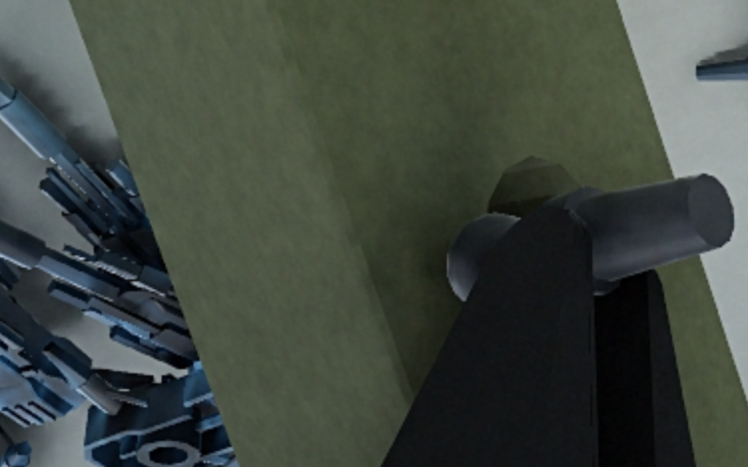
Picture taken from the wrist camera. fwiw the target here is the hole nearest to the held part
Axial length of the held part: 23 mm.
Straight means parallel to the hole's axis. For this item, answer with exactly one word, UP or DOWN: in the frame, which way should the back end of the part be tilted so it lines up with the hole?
DOWN

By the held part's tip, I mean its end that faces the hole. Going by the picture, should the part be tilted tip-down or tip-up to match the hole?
tip-up

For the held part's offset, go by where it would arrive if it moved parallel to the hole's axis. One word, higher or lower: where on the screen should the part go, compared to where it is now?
higher

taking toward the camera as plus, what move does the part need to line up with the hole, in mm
-12.5 mm
